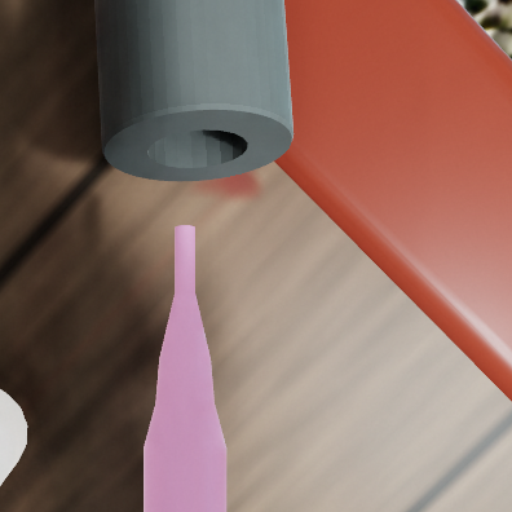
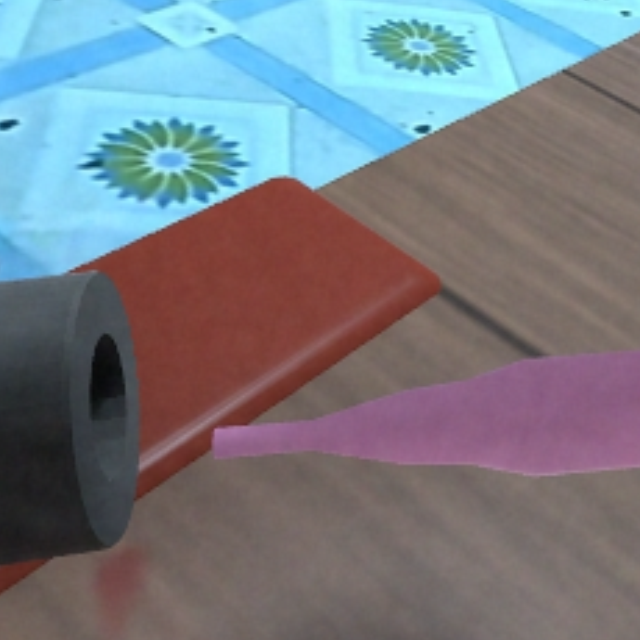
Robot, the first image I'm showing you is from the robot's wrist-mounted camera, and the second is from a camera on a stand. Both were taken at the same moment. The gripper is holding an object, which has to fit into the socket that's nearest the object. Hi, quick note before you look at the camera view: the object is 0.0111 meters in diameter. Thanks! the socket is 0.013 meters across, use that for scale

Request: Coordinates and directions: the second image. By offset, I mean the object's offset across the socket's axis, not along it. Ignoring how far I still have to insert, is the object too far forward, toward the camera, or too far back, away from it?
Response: It's too far back.
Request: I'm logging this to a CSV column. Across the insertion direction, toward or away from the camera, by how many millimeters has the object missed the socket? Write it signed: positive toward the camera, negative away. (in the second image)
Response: -2
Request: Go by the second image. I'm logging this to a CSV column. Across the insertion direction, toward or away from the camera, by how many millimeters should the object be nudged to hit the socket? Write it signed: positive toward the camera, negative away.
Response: 2
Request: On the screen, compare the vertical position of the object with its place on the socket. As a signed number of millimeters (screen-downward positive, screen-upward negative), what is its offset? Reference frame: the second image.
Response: +5 mm
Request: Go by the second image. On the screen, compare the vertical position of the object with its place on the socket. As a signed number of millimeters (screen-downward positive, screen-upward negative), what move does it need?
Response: -5 mm
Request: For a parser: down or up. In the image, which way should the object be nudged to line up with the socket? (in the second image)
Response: up
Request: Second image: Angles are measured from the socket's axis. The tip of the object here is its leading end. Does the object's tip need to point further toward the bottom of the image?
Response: Yes
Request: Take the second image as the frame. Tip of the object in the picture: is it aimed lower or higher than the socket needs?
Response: higher
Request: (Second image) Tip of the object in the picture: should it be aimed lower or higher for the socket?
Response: lower
